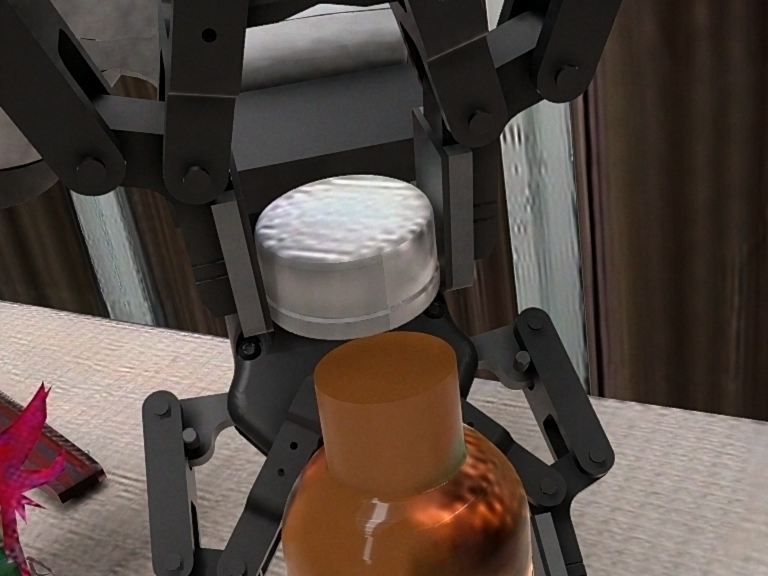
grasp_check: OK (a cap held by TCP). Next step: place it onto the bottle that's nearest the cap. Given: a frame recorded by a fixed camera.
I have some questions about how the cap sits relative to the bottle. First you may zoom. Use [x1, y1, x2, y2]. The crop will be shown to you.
[170, 110, 530, 470]
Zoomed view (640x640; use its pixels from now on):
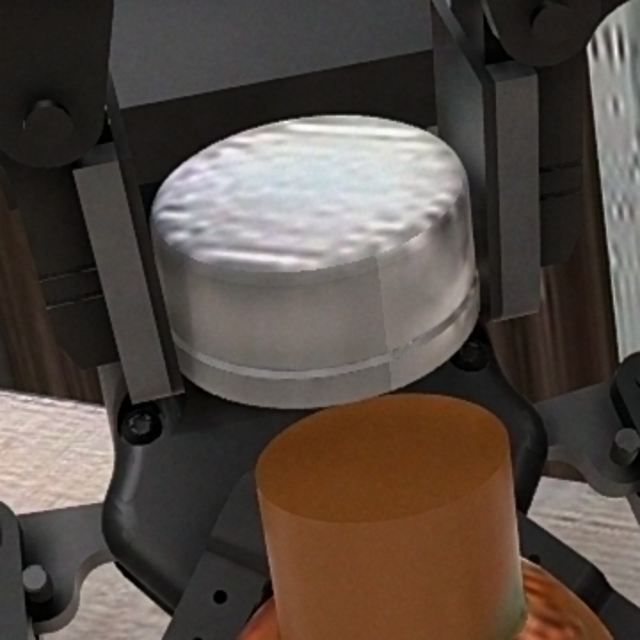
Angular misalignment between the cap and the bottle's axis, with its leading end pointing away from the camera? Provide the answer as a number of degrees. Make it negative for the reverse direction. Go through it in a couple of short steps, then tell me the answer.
Leading end at (323, 314)
10 mm back along its center line: (312, 249)
If it were straight, that would be at (310, 243)
The difference has a component of 4.6 px nearer to the camera
At about 2.89 px/mm, that's 4.6 / 2.89 = 1.6 mm
Its top leans asin(1.6 / 10) = 9° that way, so its leading end points further from the camera
So: 9
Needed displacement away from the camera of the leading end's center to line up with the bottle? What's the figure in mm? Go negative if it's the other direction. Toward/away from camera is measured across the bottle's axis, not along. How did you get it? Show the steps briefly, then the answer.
Leading end at (323, 314), bottle at (381, 454)
Gap along the axis ≈ 20.0 mm
Pushed straight on, it lands at (346, 448)
Its miss has a component of 11.0 px further from the camera
Scale that way ≈ 3.6 px/mm
Offset = 11.0 / 3.6 = 3.1 mm
So: -3.1
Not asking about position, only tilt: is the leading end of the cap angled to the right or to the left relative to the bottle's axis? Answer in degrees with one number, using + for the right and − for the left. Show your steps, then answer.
Leading end at (323, 314)
10 mm back along its center line: (312, 249)
If it were straight, that would be at (310, 243)
The difference has a component of 1.3 px to the right
At about 7.9 px/mm, that's 1.3 / 7.9 = 0.2 mm
Its top leans asin(0.2 / 10) = 1° that way, so its leading end points to the left
So: -1
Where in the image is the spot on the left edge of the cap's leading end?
(166, 338)
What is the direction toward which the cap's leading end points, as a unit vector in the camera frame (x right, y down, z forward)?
[0.11, 0.83, 0.55]
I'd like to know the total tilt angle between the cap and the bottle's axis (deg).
9
